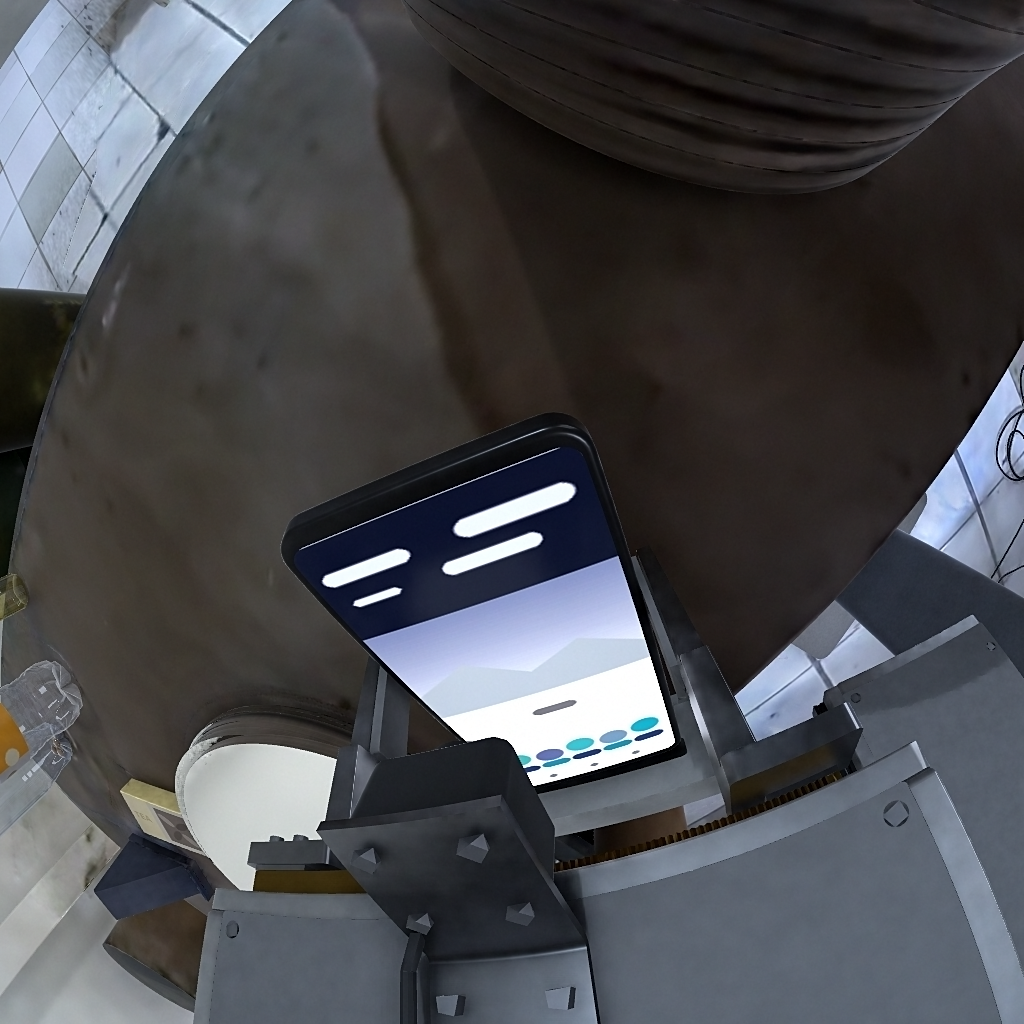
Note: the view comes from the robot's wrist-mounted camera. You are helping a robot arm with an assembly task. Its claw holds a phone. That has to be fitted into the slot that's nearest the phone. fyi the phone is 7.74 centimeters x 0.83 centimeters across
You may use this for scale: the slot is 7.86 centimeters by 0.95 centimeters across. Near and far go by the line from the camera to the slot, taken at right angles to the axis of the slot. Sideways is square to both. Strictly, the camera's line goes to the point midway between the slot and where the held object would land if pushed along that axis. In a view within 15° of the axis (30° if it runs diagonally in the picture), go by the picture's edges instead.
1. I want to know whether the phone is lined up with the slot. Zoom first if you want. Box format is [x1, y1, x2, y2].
[290, 360, 790, 860]
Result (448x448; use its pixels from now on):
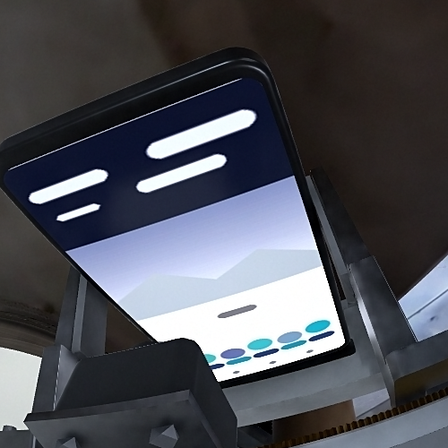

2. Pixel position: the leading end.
(276, 363)

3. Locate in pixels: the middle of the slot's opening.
(279, 367)

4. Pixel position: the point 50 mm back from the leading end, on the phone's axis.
(249, 323)

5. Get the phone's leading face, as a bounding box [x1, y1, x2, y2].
[211, 335, 344, 386]

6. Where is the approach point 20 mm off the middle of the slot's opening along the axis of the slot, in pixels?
(269, 351)

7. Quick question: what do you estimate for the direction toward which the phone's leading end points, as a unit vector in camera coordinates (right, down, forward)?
[0.36, 0.72, 0.60]

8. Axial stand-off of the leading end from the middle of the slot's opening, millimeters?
2.6 mm

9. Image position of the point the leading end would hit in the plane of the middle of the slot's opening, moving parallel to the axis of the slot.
(277, 365)

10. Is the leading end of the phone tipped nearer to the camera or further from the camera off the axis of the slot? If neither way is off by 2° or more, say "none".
further

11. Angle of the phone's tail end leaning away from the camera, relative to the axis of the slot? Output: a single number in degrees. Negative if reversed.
-3

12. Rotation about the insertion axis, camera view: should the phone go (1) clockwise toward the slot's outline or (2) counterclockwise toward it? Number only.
1

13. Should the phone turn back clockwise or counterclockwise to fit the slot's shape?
clockwise

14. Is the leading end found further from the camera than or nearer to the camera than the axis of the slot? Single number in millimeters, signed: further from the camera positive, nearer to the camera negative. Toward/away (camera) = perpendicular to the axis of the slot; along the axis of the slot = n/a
1.6

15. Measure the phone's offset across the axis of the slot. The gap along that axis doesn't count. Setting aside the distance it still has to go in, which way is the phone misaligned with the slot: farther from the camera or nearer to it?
Farther
